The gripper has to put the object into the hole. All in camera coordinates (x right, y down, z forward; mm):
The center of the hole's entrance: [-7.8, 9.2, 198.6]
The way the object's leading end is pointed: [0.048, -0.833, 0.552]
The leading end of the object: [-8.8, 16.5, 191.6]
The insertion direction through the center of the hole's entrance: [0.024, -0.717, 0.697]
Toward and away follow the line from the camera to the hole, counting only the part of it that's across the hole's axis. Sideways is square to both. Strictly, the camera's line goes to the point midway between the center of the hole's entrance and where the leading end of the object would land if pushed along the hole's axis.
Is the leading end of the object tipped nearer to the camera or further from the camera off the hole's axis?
nearer
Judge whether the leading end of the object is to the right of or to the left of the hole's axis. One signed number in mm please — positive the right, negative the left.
-1
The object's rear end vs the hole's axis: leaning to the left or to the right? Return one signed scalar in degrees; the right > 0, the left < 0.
-1
